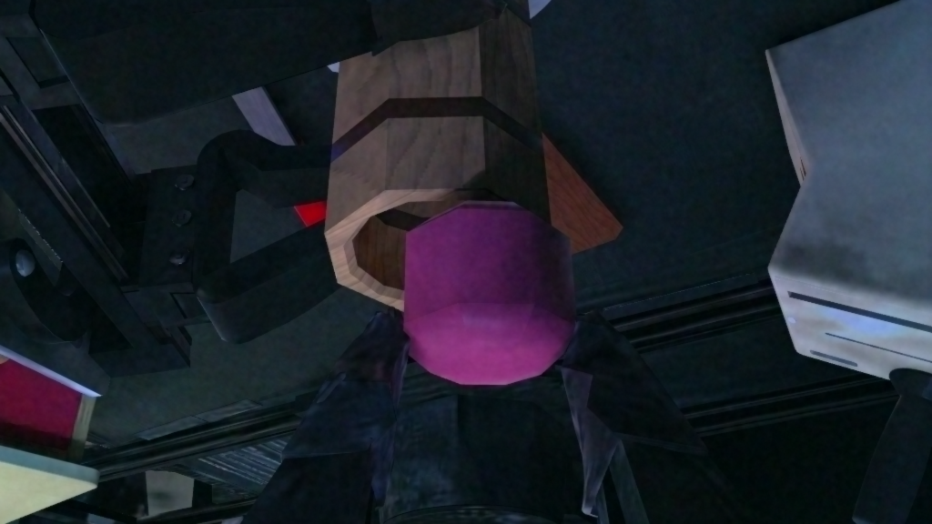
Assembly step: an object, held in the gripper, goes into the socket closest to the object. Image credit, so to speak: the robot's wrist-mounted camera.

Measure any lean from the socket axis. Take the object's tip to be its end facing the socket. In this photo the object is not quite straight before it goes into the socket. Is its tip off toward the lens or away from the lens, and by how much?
Toward the lens, 5°
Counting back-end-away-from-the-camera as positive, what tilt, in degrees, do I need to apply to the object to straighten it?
-5 degrees
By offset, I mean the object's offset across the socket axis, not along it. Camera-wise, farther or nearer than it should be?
Nearer
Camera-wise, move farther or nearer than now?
Farther
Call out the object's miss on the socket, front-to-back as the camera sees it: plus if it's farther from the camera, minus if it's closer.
-16.3 mm
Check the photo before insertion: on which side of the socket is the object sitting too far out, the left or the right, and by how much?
The right, 8.2 mm
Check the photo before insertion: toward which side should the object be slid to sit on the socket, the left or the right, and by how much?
The left, 8.2 mm
